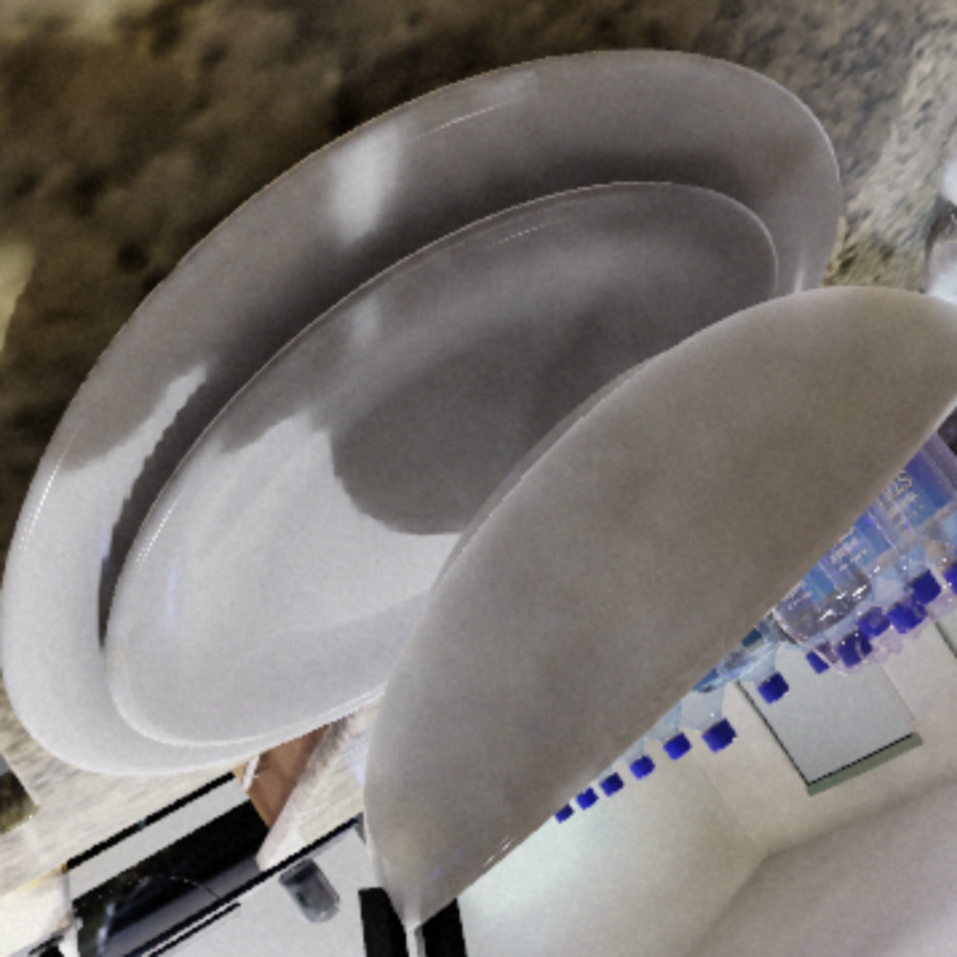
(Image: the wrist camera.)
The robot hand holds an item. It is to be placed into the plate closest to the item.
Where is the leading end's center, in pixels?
[577, 509]
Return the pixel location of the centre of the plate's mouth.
[485, 526]
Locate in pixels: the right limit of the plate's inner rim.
[763, 317]
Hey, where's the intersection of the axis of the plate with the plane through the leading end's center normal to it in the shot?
[513, 562]
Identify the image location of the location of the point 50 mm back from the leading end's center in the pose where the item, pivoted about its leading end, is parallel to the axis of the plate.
[693, 659]
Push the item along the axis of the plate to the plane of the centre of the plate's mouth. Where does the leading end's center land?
[548, 474]
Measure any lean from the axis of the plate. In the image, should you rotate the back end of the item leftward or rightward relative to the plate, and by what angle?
Leftward, 7°
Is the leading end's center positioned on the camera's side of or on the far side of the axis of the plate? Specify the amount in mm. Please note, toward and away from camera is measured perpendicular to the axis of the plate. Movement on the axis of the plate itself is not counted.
Unclear from this view: somewhere between 6 mm to the camera's side and 4 mm to the far side. I'd look again from closer, or from another side.
